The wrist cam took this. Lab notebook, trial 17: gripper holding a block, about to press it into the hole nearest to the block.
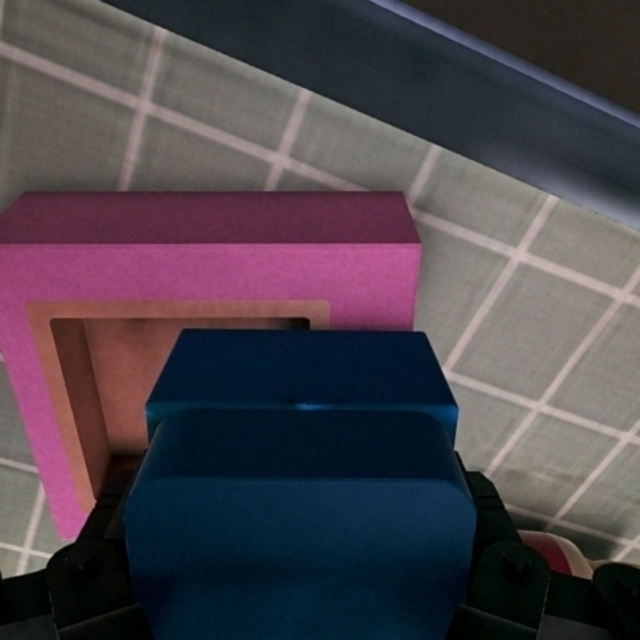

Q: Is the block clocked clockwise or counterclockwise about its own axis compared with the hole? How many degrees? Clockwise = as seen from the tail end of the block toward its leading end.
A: clockwise, 1°
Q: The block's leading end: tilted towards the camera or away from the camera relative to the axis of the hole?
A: away
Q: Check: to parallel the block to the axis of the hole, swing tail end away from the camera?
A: yes
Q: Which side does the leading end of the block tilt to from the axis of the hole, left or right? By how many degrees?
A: right, 1°
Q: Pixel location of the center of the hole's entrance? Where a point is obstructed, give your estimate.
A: [192, 418]
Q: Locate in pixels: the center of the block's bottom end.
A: [302, 435]
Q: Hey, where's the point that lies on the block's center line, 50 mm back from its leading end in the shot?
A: [300, 570]
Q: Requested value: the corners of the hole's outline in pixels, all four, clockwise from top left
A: [48, 317], [310, 317], [310, 500], [95, 502]
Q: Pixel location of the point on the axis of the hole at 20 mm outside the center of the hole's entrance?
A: [180, 470]
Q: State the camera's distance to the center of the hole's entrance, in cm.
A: 18.3 cm
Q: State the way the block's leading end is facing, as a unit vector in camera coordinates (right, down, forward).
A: [-0.02, -0.37, 0.93]
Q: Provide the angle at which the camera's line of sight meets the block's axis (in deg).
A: 32°
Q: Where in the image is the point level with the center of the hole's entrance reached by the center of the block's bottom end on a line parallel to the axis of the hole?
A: [302, 420]
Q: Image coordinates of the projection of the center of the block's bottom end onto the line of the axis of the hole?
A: [189, 433]
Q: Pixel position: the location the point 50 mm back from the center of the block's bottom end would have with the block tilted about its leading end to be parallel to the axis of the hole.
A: [301, 600]
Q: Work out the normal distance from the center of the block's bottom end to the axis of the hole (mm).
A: 31 mm
